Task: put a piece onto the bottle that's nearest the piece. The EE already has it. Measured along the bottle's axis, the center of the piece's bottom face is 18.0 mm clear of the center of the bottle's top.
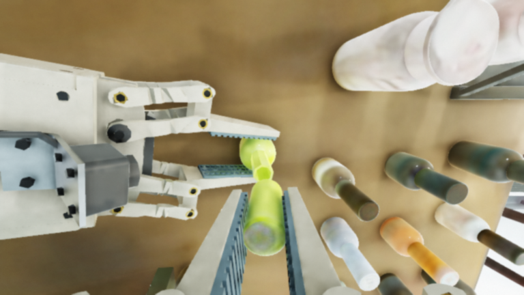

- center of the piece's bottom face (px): (266, 192)
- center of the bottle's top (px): (263, 174)
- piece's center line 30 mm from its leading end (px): (264, 227)
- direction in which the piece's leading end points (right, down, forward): [0.05, -0.27, 0.96]
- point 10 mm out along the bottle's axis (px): (265, 180)
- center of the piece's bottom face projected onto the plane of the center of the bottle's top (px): (263, 179)
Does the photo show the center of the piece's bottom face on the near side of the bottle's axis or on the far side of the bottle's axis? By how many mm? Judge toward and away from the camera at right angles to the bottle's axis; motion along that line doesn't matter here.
far side, 3.3 mm
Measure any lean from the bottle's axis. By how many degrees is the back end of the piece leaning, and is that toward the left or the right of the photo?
8.4°, toward the left.
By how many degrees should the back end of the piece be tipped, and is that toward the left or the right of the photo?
8.4°, toward the right.
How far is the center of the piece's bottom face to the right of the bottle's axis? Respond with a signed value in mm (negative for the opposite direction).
-0.9
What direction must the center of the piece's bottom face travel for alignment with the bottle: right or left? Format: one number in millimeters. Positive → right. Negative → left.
0.9
